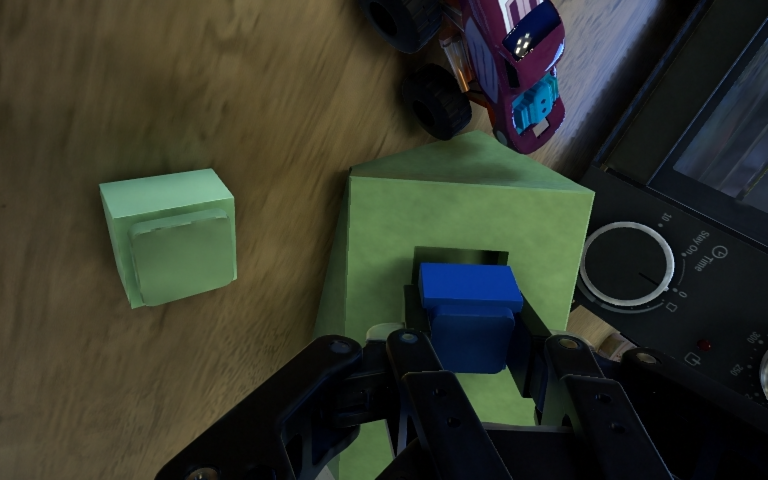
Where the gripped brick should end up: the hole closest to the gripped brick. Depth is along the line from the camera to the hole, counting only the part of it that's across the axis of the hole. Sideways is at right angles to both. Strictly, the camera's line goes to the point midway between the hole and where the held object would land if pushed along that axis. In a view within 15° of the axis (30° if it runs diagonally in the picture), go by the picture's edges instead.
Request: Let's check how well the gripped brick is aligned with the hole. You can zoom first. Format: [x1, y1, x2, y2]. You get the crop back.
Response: [370, 200, 560, 390]
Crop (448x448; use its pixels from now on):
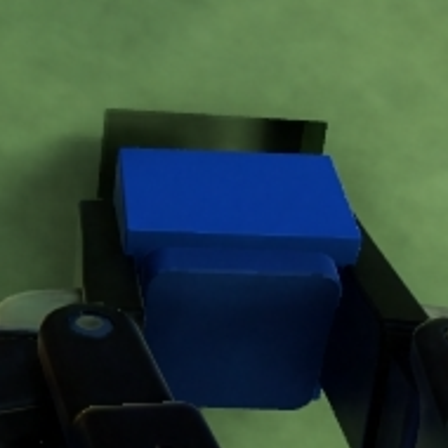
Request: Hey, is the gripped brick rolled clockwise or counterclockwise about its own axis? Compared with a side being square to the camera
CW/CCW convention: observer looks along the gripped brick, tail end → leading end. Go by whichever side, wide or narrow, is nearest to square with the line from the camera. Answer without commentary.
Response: Clockwise
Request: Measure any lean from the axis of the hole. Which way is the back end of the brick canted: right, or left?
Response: It's canted left.
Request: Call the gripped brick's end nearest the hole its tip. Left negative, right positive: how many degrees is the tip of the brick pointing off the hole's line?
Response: 6°
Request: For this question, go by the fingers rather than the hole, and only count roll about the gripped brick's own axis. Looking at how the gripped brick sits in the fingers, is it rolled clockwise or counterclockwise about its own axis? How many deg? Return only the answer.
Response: 0 degrees
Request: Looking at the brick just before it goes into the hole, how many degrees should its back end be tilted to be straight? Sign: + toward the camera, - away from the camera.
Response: +13°
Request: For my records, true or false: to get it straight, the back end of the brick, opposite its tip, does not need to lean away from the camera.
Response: True
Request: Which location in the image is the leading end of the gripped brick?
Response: (210,233)
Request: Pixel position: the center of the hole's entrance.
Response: (203,217)
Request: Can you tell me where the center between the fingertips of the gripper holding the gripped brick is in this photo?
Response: (208,261)
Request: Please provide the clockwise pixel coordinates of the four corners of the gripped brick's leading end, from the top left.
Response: (118,146), (331,154), (294,311), (102,304)
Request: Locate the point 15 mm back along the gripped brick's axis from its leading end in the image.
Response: (224,299)
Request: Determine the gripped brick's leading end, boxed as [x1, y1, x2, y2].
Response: [102, 146, 331, 311]
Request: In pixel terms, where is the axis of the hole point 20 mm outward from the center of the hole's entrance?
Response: (224,274)
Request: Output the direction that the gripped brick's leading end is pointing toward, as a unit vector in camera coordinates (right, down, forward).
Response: [0.01, -0.54, 0.84]
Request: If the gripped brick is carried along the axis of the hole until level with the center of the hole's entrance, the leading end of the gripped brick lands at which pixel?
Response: (204,216)
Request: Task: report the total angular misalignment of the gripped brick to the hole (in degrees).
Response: 15
